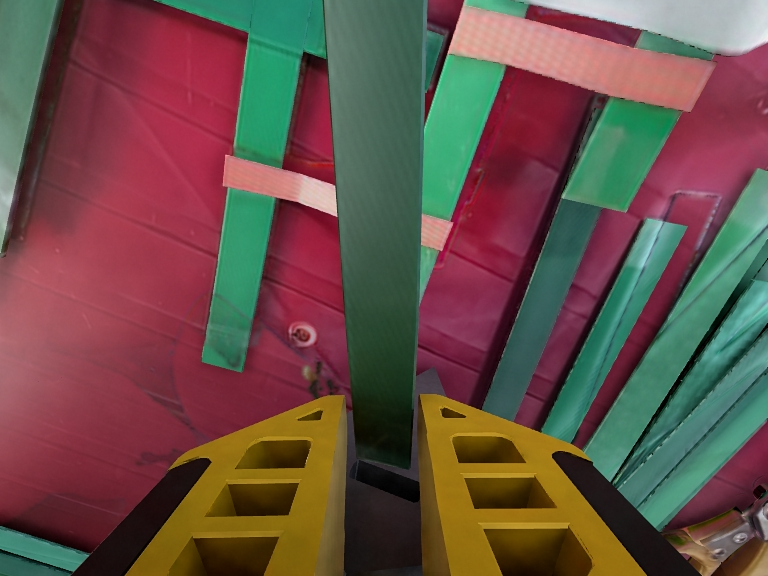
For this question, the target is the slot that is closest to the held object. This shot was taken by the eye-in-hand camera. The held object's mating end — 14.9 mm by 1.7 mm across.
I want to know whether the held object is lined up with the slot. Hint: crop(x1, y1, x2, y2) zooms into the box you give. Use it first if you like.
crop(190, 256, 510, 576)
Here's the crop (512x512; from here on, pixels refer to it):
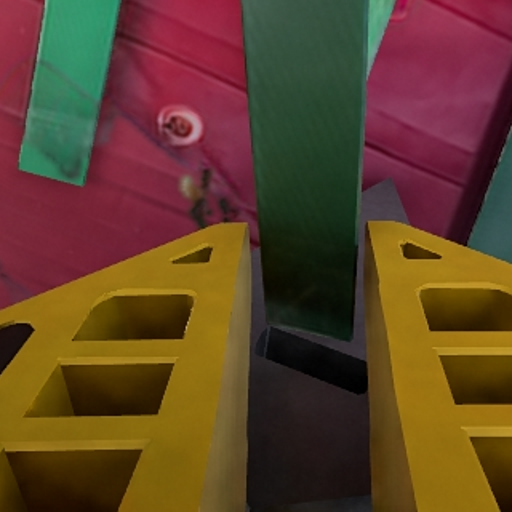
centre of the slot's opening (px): (313, 359)
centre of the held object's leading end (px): (308, 331)
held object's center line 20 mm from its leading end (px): (303, 237)
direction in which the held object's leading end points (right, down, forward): [0.04, 0.87, 0.50]
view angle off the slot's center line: 43°
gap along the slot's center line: 11.7 mm
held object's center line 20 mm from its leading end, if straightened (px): (328, 226)
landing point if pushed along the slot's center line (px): (298, 385)

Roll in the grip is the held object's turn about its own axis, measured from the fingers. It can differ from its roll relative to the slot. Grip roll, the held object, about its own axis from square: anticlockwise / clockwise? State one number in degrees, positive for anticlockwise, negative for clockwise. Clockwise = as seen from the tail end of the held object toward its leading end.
-20

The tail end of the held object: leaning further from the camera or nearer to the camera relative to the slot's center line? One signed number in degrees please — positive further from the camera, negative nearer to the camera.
-8

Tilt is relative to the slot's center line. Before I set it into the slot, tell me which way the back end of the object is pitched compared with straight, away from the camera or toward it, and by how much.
Toward the camera by 8°

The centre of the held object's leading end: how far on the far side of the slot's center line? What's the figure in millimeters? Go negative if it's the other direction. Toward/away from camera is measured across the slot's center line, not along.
-5.8

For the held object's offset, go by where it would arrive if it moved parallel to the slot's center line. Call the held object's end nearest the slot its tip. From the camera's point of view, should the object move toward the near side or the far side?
Toward the far side.

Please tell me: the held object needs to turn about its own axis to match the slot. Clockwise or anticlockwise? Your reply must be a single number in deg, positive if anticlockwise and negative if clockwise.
0
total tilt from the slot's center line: 12°
